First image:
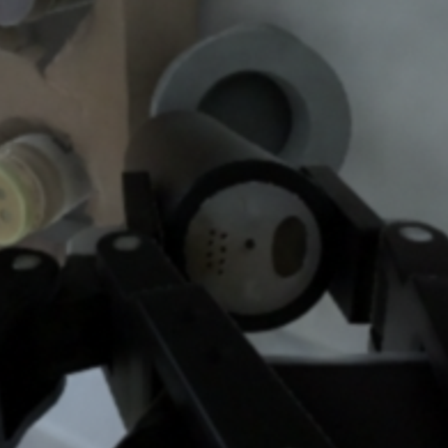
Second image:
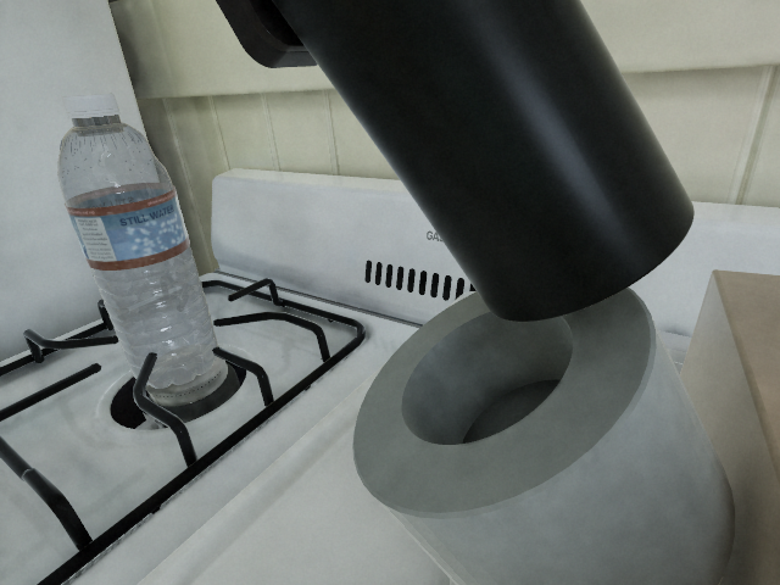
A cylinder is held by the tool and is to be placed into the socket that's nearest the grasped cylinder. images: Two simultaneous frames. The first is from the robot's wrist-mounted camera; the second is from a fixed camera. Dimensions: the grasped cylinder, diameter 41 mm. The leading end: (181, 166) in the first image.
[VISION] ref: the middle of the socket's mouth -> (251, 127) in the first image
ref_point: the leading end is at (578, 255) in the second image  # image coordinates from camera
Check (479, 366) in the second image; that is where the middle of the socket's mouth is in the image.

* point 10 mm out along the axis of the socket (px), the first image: (256, 130)
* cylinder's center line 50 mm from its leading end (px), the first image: (209, 202)
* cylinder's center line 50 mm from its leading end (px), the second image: (436, 25)
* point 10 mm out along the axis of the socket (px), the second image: (457, 334)
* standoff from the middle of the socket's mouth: 12.6 mm
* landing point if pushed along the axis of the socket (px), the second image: (602, 303)
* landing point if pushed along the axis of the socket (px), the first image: (178, 161)
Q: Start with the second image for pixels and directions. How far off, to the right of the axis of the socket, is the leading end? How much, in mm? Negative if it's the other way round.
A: +29.2
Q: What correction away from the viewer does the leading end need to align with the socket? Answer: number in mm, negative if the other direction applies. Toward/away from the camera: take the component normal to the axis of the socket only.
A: +0.4
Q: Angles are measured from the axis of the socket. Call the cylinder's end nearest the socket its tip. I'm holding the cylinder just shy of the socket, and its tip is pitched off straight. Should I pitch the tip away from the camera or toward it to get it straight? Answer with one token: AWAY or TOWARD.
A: AWAY
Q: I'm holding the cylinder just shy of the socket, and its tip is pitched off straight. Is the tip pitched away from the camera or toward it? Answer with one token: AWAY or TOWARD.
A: TOWARD
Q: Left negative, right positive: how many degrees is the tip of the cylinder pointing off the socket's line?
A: 3.2°
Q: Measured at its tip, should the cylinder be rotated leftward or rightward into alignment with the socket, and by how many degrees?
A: Leftward, 3.2°
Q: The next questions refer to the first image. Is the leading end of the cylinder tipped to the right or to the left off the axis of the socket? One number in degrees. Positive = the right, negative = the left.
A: -4.5
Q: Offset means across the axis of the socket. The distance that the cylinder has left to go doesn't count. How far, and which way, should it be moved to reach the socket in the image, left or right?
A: 26.1 mm right
